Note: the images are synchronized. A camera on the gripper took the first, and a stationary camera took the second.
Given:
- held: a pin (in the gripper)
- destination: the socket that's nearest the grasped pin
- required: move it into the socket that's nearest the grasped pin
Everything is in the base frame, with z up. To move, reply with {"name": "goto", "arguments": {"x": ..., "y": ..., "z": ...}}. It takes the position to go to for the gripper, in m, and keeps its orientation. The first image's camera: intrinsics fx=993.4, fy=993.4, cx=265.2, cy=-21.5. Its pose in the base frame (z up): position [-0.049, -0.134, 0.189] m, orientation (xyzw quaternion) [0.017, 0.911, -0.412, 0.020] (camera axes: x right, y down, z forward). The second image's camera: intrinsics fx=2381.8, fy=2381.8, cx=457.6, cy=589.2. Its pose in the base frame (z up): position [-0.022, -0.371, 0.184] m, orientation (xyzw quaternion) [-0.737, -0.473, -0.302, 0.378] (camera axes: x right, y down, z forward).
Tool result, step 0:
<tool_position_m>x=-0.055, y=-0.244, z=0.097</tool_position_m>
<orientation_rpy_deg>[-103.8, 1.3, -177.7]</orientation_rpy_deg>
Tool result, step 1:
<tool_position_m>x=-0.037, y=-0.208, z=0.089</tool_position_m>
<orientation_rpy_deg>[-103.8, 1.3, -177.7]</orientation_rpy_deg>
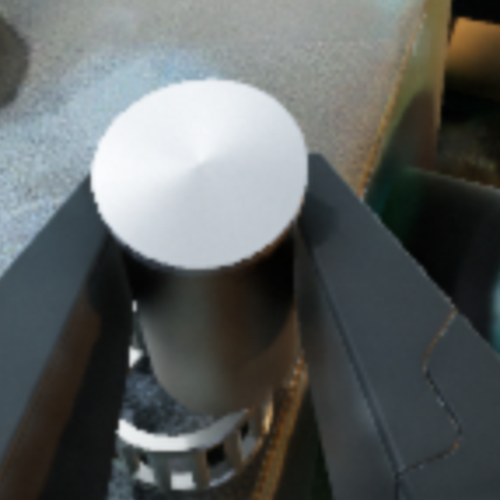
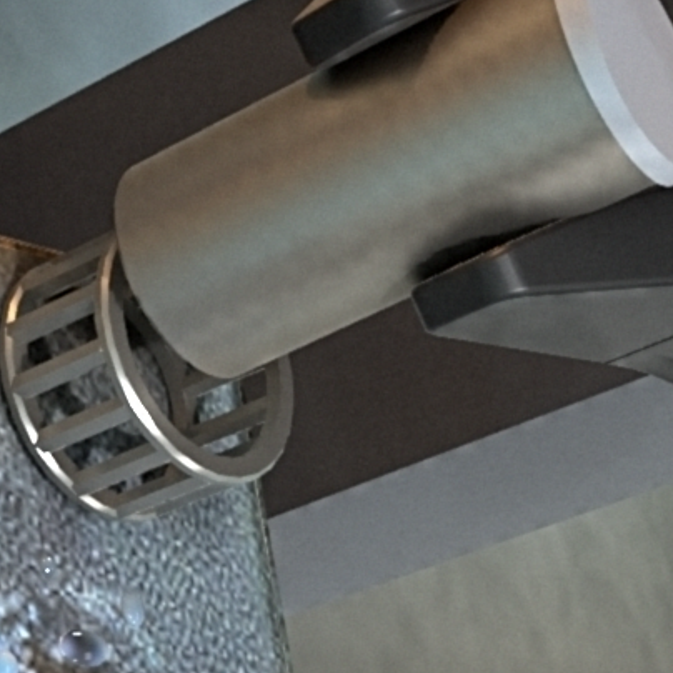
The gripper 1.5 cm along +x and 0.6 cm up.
{"name": "goto", "arguments": {"x": -0.022, "y": -0.208, "z": 0.095}}
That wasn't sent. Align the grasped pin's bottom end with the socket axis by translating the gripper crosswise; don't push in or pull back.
{"name": "goto", "arguments": {"x": -0.031, "y": -0.206, "z": 0.089}}
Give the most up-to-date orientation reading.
[-103.8, 1.3, -177.7]
